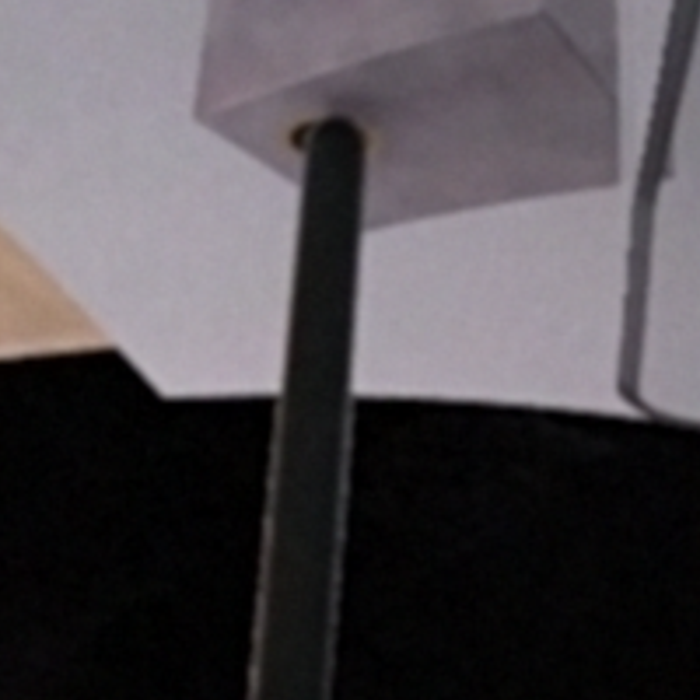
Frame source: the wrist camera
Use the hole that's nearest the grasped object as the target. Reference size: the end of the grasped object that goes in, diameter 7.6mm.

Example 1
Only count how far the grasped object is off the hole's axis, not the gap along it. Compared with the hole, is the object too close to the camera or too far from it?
Too close

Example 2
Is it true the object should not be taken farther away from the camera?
No

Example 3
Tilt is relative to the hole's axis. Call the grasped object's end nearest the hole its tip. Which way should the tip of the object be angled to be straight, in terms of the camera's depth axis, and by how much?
Toward the camera, 10°
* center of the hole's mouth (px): (330, 141)
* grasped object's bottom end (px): (338, 119)
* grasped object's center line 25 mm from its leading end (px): (326, 263)
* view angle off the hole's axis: 55°
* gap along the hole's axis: 1.5 mm
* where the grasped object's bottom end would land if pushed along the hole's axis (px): (338, 110)
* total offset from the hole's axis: 7.5 mm
